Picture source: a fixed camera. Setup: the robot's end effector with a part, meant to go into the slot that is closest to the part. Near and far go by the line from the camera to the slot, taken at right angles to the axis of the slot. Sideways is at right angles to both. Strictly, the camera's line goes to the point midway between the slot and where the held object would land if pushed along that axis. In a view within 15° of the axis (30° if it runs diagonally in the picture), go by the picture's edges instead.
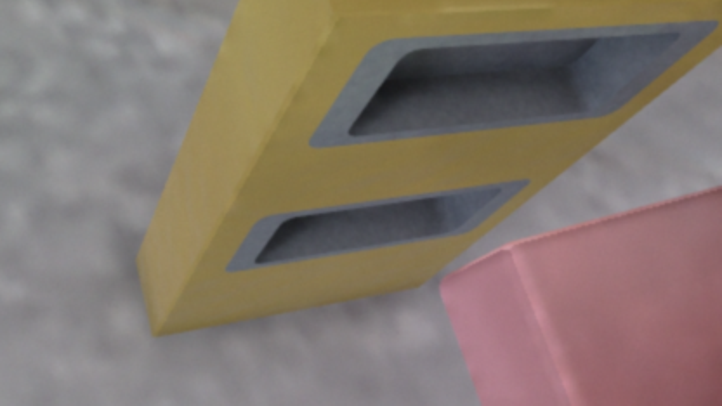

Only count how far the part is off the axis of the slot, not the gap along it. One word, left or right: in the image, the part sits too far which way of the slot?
right
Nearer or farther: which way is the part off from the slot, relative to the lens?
Farther
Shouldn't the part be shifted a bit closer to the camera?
Yes
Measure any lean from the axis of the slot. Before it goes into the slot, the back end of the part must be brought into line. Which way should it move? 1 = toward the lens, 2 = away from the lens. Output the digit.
1
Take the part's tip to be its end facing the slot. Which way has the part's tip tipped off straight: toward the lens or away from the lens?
Toward the lens, by 7°.
